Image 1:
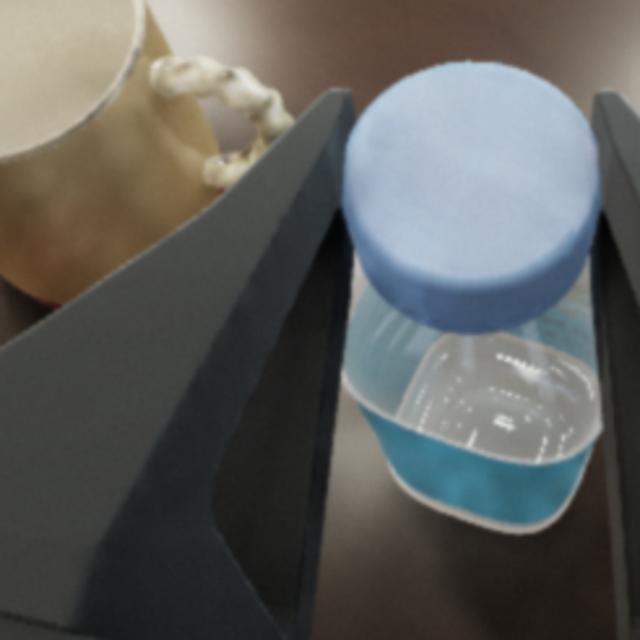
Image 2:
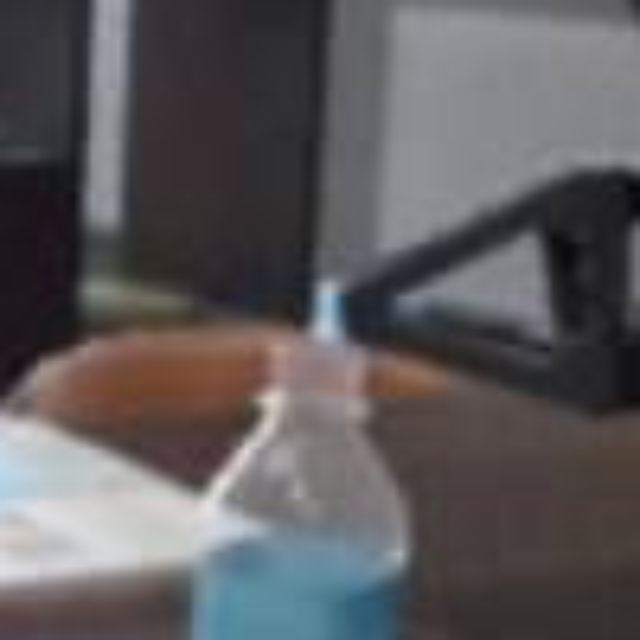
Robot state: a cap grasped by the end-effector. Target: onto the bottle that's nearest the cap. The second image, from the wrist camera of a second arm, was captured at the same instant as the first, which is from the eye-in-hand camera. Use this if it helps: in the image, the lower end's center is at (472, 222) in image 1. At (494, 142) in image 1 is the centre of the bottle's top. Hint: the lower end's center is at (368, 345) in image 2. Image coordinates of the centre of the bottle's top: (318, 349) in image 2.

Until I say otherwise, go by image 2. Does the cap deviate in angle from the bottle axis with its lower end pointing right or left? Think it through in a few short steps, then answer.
Lower end at (368, 345)
10 mm back along its center line: (373, 311)
If it were straight, that would be at (370, 311)
The difference has a component of 2.7 px right
At about 3.48 px/mm, that's 2.7 / 3.48 = 0.8 mm
Its upper end leans asin(0.8 / 10) = 5° that way, so its lower end points left
Final answer: Left
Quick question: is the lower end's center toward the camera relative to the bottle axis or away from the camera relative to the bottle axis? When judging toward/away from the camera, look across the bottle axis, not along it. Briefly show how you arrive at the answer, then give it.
Image 2: lower end at (368, 345), bottle at (318, 349)
Image 1: lower end at (472, 222), bottle at (494, 142)
Let g be the gap along the axis, d the offset away from image 2's camera, and s the offset to the right in image 2
s ≈ 14.2 mm
In image 2 it looks 2.3 mm out along the axis: 0.99 g + 0.16 d = 2.3
In image 1 it looks -2.8 mm across the axis (right is positive): 1.0 d + 0.04 s = -2.8
Solving: g = 2.9 mm, d = -3.4 mm
Final answer: Toward
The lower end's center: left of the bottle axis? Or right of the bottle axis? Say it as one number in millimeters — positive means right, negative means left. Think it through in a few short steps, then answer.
Lower end at (368, 345), bottle at (318, 349)
Gap along the axis ≈ 2.9 mm
Pushed straight on, it lands at (367, 355)
Its miss has a component of 48.9 px right
Scale that way ≈ 3.45 px/mm
Offset = 48.9 / 3.45 = 14.2 mm
Final answer: 14.2
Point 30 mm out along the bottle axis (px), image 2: (326, 246)
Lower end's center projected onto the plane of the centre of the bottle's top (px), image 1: (473, 233)
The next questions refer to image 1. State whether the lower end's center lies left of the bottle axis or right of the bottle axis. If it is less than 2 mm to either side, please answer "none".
Left
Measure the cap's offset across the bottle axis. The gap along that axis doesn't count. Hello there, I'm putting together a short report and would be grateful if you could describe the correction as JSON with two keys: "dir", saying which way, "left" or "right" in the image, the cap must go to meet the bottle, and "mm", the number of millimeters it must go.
{"dir": "right", "mm": 3.1}
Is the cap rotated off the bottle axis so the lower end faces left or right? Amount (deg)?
Left, 1°
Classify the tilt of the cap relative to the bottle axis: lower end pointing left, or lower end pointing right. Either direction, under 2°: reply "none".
none
